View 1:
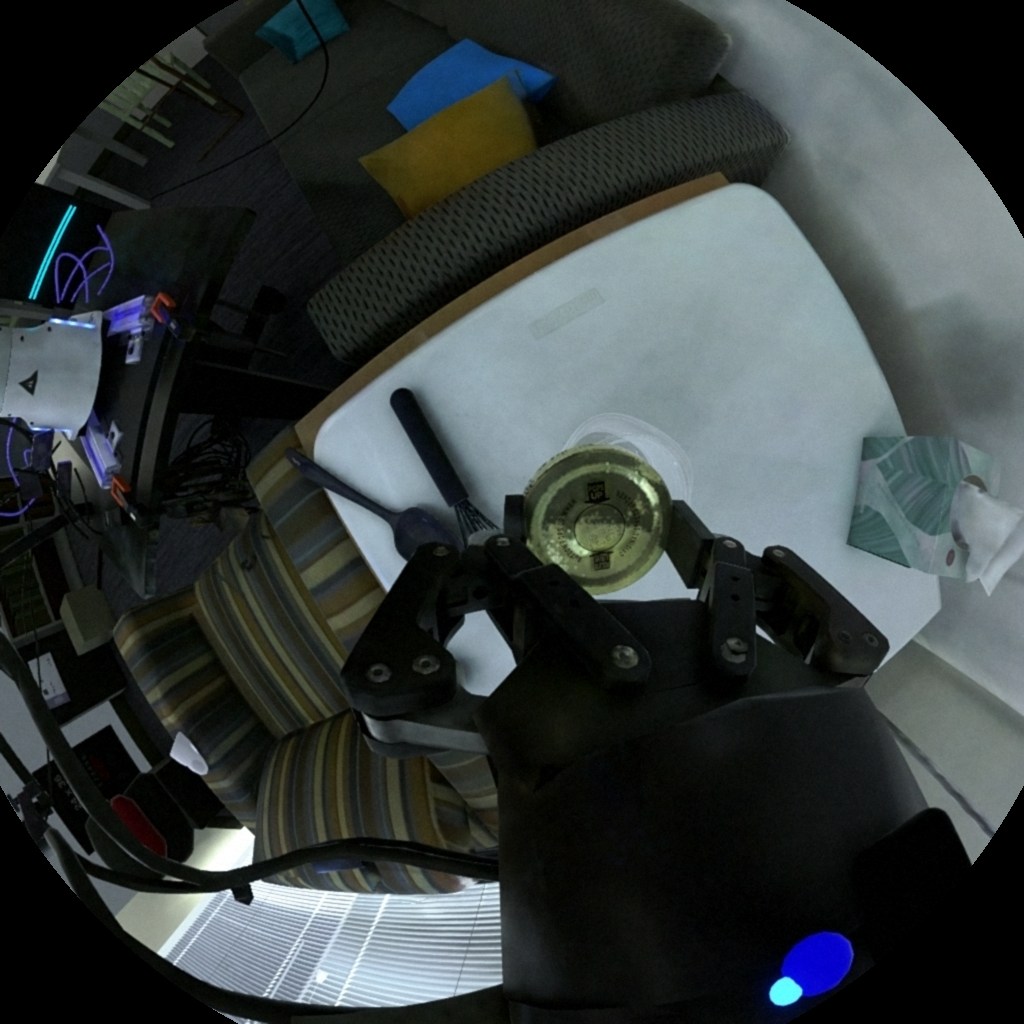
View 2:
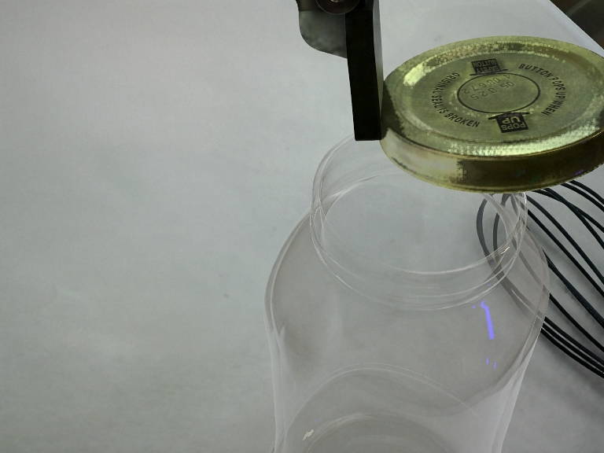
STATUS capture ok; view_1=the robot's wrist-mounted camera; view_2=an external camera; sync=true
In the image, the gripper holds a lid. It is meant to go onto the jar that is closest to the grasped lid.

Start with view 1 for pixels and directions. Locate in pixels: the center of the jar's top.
[633, 497]
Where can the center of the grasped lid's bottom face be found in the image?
[594, 518]
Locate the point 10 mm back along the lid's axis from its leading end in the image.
[598, 527]
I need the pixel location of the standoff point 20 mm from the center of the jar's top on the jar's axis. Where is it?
[641, 502]
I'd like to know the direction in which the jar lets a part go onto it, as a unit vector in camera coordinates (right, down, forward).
[0.13, -0.14, 0.98]
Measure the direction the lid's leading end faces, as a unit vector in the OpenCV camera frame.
[-0.01, -0.37, 0.93]
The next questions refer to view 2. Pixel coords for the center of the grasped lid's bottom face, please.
[500, 125]
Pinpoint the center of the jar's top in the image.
[419, 191]
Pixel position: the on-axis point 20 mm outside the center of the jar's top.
[426, 139]
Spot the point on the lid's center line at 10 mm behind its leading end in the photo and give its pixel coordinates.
[499, 93]
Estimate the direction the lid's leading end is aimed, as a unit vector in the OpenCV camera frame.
[0.12, 0.81, 0.57]
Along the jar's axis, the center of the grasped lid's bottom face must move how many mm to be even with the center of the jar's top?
19.1 mm
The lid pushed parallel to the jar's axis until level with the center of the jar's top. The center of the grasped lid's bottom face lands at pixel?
[491, 174]
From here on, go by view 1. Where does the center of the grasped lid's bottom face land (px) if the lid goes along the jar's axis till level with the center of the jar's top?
[591, 511]
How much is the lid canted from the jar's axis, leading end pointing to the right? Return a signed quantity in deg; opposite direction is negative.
-8
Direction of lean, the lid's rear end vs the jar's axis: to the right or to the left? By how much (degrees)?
8° right
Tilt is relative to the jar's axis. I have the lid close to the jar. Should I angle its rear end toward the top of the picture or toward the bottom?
Top
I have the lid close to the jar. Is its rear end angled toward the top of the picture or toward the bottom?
Bottom
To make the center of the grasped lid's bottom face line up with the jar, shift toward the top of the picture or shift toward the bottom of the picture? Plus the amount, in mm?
7.3 mm up
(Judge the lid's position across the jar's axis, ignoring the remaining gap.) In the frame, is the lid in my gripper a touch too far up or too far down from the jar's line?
down
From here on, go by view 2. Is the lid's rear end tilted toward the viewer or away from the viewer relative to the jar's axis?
away
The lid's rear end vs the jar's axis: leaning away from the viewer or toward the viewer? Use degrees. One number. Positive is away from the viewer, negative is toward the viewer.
12
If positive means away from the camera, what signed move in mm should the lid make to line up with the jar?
-10.2 mm
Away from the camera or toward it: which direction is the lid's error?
Away from the camera.
